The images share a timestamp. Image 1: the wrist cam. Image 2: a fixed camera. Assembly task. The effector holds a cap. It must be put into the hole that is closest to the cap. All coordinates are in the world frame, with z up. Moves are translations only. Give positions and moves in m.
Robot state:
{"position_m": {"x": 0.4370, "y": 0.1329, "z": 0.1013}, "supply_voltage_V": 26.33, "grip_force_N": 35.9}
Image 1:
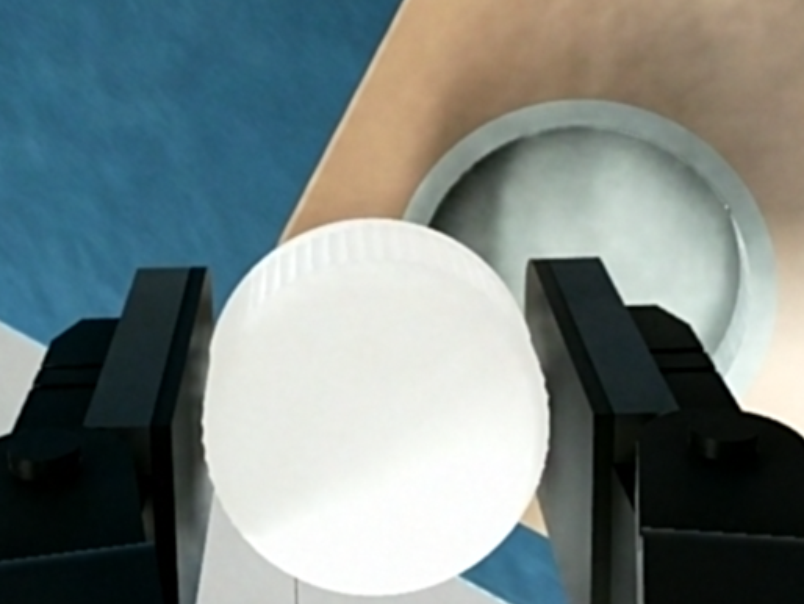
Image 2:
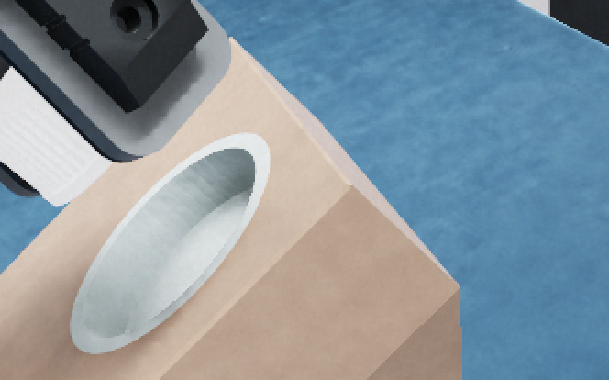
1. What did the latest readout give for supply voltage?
26.33 V
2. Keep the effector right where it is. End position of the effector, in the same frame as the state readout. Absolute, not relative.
{"x": 0.4370, "y": 0.1329, "z": 0.1013}
